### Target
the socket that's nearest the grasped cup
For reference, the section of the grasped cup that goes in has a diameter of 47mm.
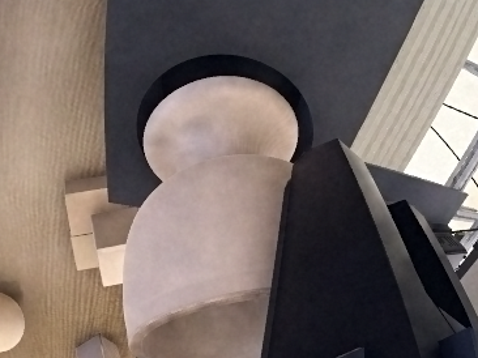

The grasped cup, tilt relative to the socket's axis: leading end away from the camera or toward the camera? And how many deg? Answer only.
toward, 5°

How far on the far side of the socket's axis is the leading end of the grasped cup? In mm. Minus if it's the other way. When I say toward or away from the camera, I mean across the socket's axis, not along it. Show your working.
Leading end at (221, 139), socket at (223, 137)
Gap along the axis ≈ 4.5 mm
Pushed straight in, it lands at (222, 130)
Its miss has a component of 6.5 px toward the camera
Scale that way ≈ 2.82 px/mm
Offset = 6.5 / 2.82 = 2.3 mm
Final answer: -2.3
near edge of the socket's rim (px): (236, 55)
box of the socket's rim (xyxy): [136, 54, 312, 201]
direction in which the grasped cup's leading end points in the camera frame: [-0.14, -0.85, 0.51]
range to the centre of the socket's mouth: 10.5 cm
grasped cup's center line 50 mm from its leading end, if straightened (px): (199, 295)
